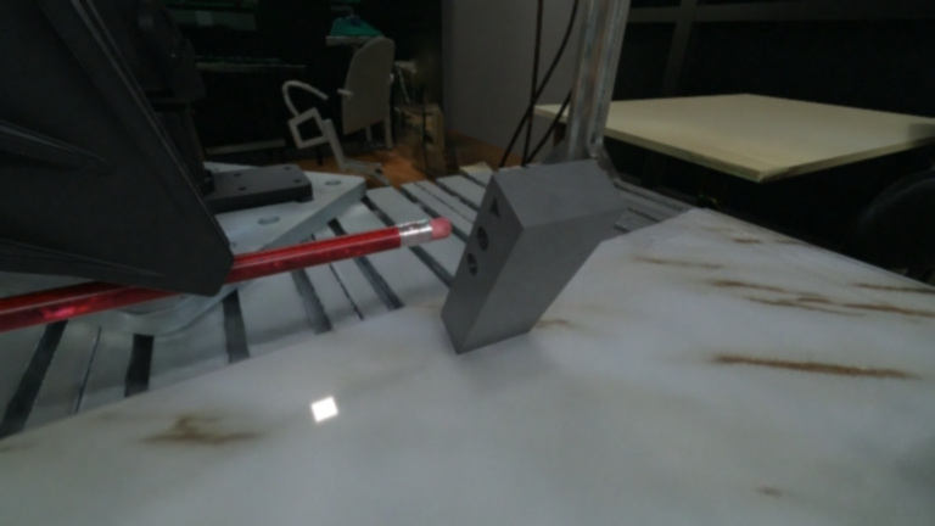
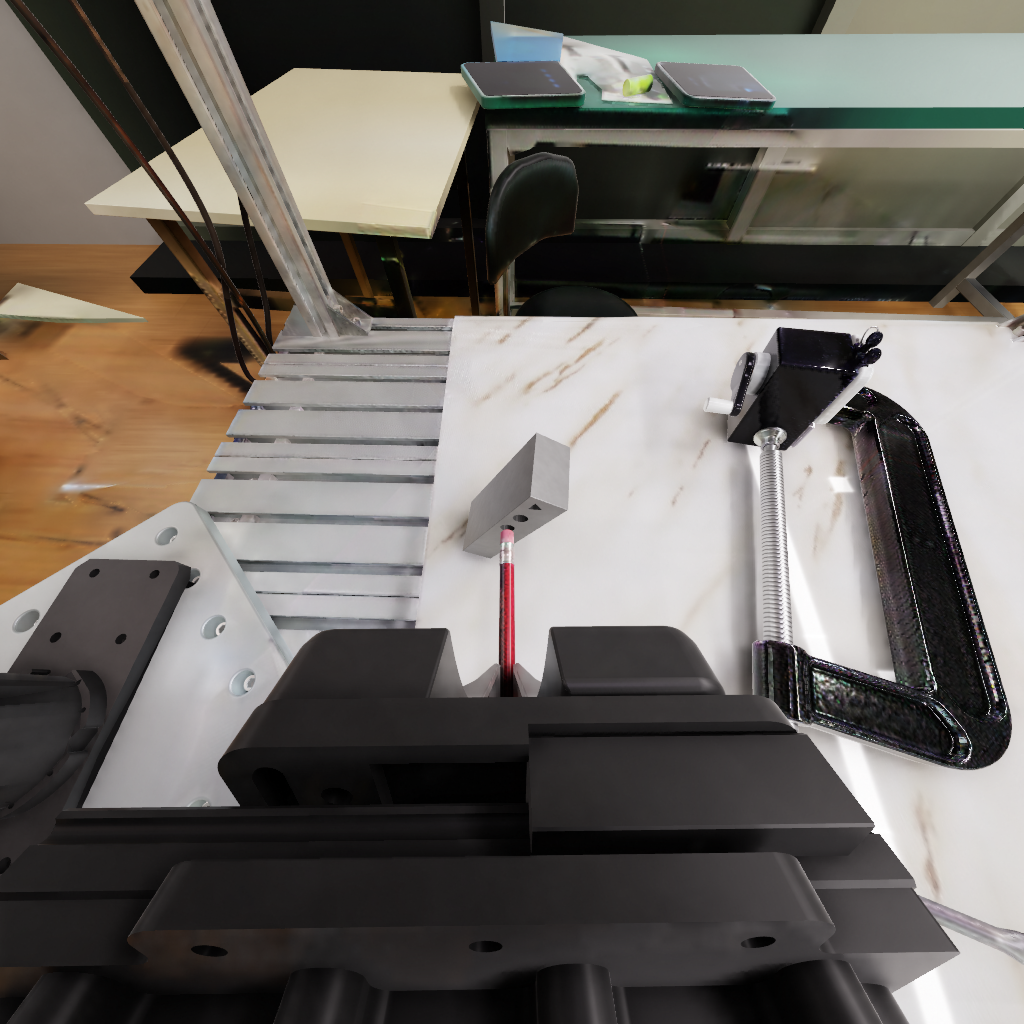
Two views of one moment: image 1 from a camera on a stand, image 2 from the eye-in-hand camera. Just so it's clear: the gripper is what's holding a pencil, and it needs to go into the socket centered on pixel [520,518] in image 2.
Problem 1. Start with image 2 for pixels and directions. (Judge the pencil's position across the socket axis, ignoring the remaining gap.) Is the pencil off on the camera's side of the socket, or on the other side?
the camera's side
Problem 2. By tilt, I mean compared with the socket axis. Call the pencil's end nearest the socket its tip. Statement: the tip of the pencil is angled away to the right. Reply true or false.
false
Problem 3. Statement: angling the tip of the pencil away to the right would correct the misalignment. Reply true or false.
true
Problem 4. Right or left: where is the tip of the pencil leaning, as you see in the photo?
left
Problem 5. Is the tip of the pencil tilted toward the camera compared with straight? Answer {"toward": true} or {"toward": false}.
{"toward": false}
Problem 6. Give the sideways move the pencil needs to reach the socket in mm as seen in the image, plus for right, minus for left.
+6.4 mm
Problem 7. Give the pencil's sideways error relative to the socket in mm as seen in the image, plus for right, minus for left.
-6.4 mm
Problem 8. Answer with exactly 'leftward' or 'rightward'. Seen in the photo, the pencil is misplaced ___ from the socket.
leftward
